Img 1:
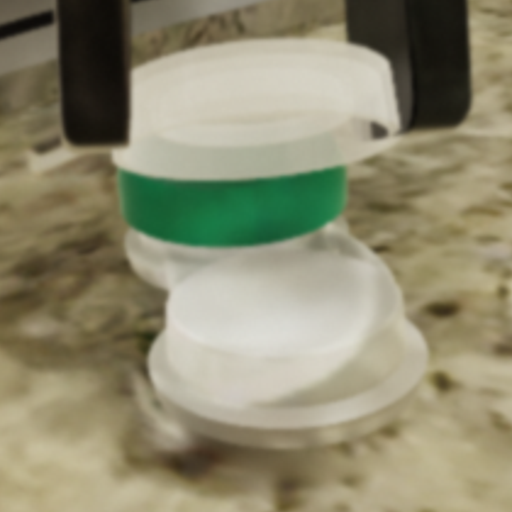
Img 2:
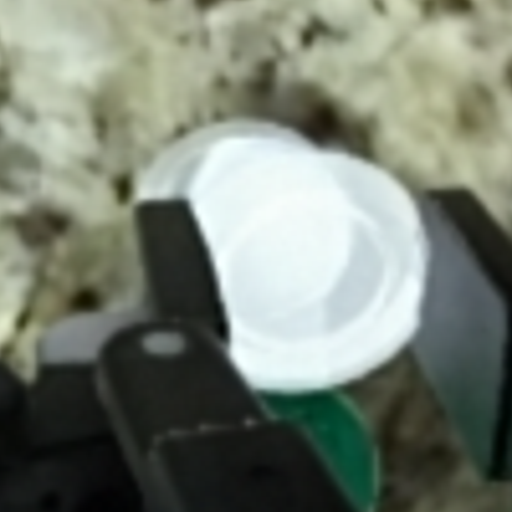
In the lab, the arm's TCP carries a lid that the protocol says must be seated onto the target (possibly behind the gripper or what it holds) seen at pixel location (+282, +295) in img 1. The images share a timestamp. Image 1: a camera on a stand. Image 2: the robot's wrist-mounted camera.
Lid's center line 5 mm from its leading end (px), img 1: (251, 107)
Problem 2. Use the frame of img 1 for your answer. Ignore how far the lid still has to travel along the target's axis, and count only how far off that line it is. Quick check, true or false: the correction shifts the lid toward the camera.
True
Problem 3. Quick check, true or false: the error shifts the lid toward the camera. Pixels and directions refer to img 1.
False
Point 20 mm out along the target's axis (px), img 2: (293, 231)
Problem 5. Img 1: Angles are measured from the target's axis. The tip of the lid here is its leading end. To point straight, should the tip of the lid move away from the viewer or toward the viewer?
away
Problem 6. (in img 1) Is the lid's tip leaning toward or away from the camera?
It's leaning toward the camera.
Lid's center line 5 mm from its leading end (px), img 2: (305, 283)
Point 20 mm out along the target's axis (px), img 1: (275, 130)
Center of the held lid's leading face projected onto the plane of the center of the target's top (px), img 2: (268, 256)
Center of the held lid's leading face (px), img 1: (255, 151)
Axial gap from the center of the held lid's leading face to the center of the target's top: 17 mm
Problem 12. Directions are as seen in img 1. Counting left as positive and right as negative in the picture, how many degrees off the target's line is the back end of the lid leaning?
2°
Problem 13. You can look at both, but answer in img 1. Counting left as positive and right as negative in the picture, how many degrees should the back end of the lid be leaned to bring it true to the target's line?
-2°
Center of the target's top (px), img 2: (256, 229)
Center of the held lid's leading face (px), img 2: (299, 260)
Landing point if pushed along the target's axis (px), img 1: (261, 282)
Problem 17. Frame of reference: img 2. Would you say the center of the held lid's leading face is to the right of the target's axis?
Yes
